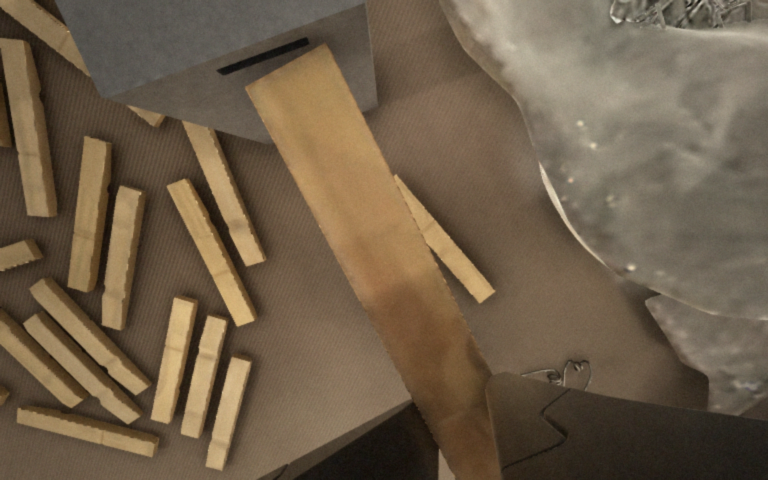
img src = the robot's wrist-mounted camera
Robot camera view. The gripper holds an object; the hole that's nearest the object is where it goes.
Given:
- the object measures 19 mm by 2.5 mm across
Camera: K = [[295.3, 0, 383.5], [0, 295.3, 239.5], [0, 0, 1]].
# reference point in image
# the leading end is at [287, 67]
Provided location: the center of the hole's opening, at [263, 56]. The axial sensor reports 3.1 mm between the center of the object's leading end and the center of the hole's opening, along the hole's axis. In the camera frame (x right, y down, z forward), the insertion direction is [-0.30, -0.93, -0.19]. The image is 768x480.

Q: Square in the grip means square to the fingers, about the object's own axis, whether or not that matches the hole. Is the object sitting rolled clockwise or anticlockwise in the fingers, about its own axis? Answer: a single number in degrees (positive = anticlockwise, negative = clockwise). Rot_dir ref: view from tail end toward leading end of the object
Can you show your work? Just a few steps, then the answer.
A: Across its leading end, its midline runs from [247, 89] to [327, 45]
Square in the fingers, that would run from [252, 93] to [324, 40]
So it's rolled about 13° clockwise
Answer: -13
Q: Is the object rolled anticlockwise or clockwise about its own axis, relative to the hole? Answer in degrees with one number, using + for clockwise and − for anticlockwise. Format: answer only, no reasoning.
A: 3
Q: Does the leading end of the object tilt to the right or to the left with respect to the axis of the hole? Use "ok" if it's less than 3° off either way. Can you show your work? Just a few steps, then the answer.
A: Leading end at [287, 67]
50 mm back along its center line: [396, 278]
If it were straight, that would be at [363, 286]
The difference has a component of 31.3 px to the right
At about 4.32 px/mm, that's 31.3 / 4.32 = 7.2 mm
Its tail end leans asin(7.2 / 50) = 8° that way, so its leading end points to the left
Answer: Left
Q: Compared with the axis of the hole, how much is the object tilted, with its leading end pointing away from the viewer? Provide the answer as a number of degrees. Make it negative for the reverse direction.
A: 6
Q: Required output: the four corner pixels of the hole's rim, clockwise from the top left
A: [214, 70], [306, 36], [310, 43], [223, 75]
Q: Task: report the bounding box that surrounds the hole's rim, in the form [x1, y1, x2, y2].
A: [214, 36, 310, 75]
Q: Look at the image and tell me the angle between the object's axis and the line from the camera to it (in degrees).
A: 62
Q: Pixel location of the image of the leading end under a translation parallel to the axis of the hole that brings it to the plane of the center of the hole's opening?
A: [281, 51]
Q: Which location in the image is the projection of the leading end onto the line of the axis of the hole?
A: [269, 73]
